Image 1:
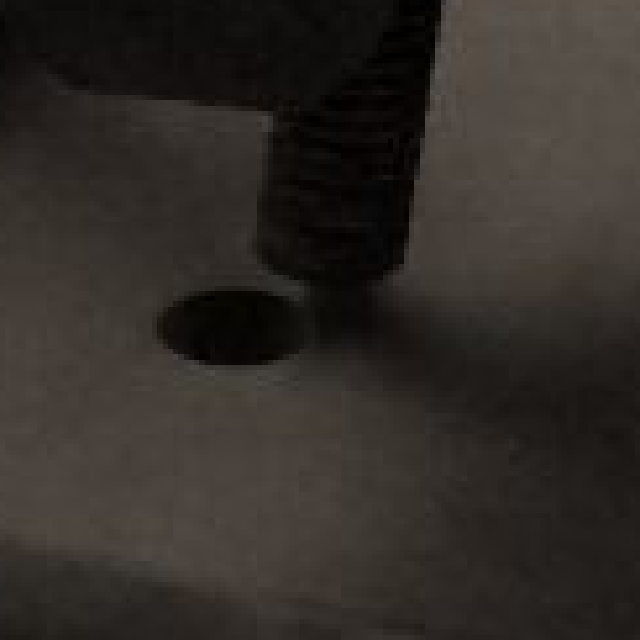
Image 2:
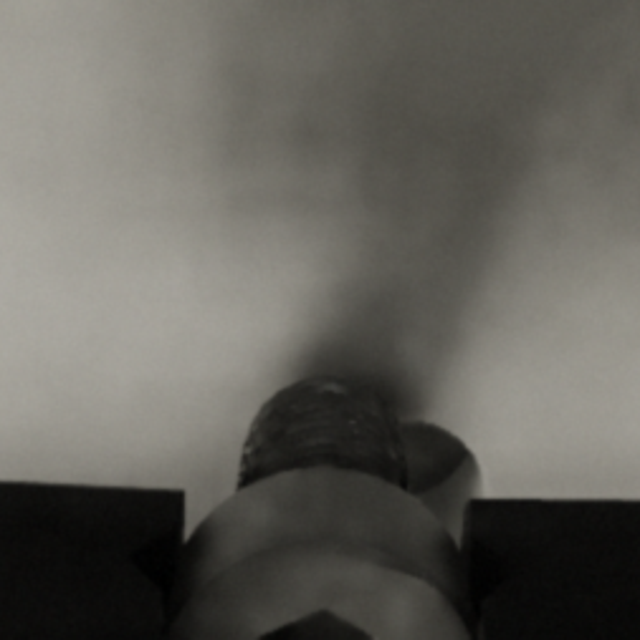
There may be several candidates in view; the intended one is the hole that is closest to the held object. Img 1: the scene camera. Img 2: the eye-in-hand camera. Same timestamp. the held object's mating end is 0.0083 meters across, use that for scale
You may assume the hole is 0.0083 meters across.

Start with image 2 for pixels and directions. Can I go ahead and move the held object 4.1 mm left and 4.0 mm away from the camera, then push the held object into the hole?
Not yet. That move goes the wrong way. Swing the held object's tail end 7° away from the camera, pivoting on its leading end. Move the held object 4.1 mm right and 4.0 mm away from the camera. Then slide it straight in.
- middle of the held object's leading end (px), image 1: (328, 252)
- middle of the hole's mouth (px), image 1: (236, 325)
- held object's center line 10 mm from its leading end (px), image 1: (351, 88)
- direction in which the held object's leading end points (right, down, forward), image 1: [-0.08, 0.87, 0.49]
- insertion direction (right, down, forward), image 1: [0.03, 0.89, 0.45]
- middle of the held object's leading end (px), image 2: (324, 454)
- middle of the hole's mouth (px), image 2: (405, 499)
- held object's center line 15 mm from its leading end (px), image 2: (320, 571)
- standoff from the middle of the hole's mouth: 3.0 mm
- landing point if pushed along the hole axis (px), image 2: (325, 429)
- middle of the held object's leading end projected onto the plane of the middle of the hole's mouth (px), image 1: (328, 300)
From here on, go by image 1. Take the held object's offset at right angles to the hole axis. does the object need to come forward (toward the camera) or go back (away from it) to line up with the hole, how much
forward, 2.8 mm
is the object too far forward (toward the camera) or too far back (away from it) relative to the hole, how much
too far back, 2.8 mm
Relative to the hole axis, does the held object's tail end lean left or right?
right
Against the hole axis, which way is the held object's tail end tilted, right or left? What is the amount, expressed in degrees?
6° right
